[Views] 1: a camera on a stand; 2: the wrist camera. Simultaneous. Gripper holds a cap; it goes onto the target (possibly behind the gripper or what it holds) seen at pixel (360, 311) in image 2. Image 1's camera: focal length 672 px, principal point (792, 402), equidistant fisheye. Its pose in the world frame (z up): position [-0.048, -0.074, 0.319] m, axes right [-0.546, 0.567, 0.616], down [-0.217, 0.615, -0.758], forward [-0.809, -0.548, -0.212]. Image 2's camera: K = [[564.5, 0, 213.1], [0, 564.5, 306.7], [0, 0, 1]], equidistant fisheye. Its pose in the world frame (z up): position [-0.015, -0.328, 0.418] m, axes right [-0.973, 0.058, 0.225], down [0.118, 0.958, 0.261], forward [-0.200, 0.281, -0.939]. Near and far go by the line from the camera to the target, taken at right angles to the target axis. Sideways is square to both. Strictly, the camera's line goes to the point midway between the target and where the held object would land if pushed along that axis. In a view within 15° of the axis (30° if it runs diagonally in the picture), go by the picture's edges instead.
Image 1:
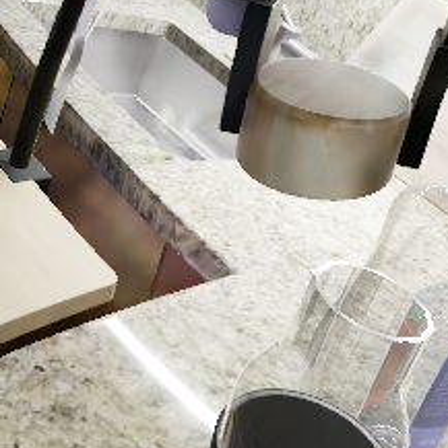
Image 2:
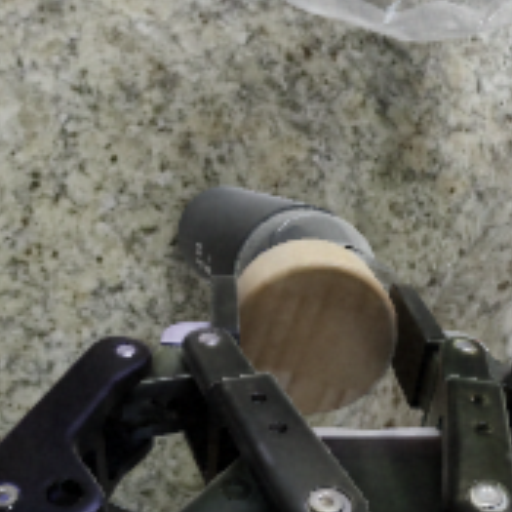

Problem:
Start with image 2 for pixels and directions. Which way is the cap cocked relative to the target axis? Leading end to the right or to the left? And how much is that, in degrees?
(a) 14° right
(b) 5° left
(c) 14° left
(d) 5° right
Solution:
a
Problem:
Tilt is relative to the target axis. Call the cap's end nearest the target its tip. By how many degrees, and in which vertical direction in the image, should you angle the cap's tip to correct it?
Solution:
7° down
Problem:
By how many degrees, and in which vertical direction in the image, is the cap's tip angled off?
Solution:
7° up
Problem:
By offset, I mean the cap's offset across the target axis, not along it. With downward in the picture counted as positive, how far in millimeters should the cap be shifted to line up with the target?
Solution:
+10 mm
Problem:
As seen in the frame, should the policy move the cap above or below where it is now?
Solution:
Below
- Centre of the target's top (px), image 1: (375, 299)
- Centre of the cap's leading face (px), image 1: (314, 160)
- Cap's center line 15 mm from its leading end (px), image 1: (326, 112)
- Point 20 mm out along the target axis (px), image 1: (403, 244)
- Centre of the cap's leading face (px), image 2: (305, 312)
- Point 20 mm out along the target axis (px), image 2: (385, 326)
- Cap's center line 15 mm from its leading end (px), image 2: (312, 332)
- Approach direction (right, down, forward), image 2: [-0.22, -0.26, 0.94]
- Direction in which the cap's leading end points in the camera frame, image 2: [0.01, -0.39, 0.92]
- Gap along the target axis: 29 mm
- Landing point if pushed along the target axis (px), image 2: (275, 291)
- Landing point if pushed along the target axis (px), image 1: (275, 245)
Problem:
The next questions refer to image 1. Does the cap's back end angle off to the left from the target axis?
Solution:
Yes
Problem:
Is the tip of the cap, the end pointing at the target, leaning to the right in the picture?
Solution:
Yes
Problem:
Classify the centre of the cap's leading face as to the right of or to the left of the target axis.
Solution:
Left
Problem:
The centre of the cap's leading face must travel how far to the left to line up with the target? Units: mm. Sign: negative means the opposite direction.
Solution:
-37
